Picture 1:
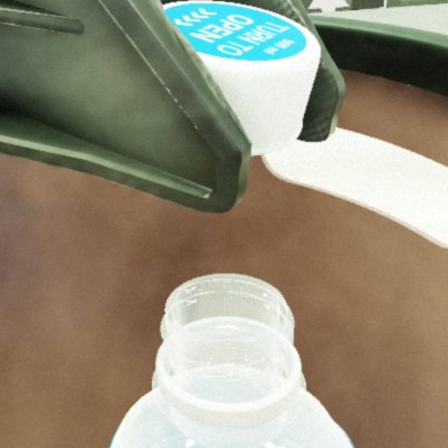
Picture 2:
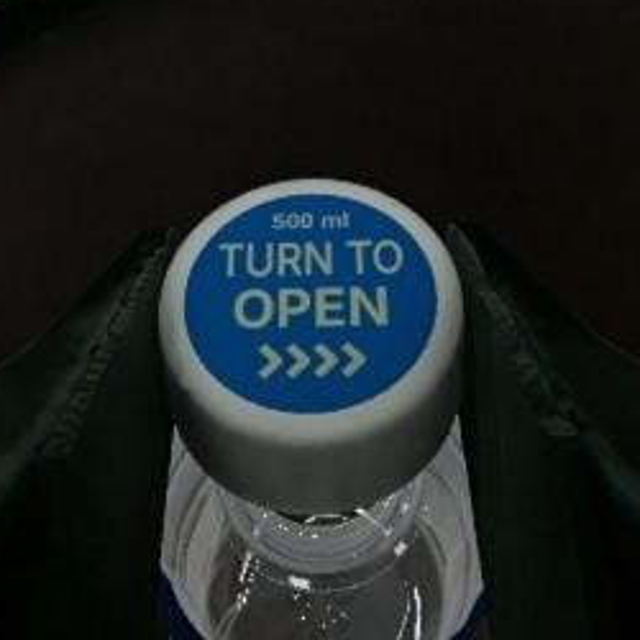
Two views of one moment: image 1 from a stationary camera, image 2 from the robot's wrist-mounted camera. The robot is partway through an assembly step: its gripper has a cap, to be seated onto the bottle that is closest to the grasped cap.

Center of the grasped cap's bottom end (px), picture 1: (212, 110)
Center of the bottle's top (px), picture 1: (225, 305)
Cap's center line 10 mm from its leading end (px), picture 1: (223, 57)
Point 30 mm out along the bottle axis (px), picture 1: (224, 173)
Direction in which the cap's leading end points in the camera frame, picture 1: [-0.07, 0.79, 0.61]
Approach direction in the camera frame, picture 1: [0.11, 0.86, 0.49]
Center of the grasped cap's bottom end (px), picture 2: (315, 372)
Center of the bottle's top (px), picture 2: (319, 440)
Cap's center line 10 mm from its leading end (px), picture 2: (311, 323)
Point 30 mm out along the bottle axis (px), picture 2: (316, 381)
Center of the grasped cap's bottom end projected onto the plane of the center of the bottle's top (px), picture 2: (320, 458)
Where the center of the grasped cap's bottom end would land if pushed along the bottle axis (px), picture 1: (215, 302)

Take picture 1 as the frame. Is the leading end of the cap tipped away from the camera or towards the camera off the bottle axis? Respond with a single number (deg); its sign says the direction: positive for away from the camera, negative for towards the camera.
6

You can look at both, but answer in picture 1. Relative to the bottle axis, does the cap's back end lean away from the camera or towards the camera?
Towards

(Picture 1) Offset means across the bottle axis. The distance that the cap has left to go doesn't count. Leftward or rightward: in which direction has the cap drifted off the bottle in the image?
Leftward

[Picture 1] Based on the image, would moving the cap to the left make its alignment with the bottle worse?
Yes

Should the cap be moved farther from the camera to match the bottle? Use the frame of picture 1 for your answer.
No

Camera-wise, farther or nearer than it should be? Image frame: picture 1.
Farther

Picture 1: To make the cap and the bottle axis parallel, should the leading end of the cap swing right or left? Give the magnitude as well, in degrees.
12 degrees right

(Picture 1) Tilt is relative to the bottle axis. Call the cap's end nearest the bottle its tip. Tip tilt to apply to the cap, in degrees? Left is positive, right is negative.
-12°
